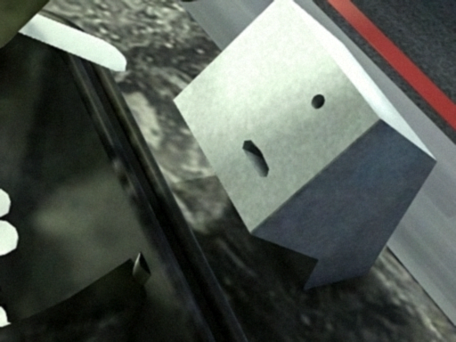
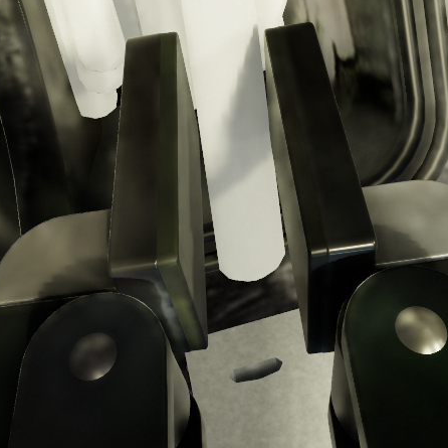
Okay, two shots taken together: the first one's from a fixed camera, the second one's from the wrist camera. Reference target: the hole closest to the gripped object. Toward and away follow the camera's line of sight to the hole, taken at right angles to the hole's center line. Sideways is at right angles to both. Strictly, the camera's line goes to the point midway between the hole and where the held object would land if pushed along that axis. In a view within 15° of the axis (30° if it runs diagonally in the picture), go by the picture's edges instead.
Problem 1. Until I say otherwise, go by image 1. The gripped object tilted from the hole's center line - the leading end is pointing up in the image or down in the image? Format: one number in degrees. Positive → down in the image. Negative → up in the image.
-7
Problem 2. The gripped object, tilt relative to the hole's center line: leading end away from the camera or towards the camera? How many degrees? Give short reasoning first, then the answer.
If it were straight, the gripped object would be seen about 49° from end-on
It's seen about 54° from end-on
Its back end leans 54 - 49 = 5° away from the camera, so its leading end points towards the camera
So: 5° towards
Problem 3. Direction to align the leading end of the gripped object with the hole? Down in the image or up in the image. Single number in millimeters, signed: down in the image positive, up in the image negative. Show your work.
Leading end at (123, 59), hole at (256, 157)
Gap along the axis ≈ 66.1 mm
Pushed straight in, it lands at (262, 137)
Its miss has a component of 20.7 px up in the image
Scale that way ≈ 3.13 px/mm
Offset = 20.7 / 3.13 = 6.6 mm
So: 6.6
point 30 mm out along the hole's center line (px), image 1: (200, 128)
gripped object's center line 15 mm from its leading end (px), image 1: (76, 41)
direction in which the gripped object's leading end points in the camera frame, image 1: [0.67, 0.19, 0.72]
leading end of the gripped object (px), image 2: (255, 277)
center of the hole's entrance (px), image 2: (256, 371)
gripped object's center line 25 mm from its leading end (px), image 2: (241, 191)
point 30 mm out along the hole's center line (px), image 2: (246, 330)
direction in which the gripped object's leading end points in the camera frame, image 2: [0.13, 0.72, 0.68]
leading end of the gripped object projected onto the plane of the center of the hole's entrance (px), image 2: (275, 384)
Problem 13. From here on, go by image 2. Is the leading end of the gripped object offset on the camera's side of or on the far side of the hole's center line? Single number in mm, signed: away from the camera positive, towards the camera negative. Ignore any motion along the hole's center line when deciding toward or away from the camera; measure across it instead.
-5.0
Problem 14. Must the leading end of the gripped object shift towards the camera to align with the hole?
no
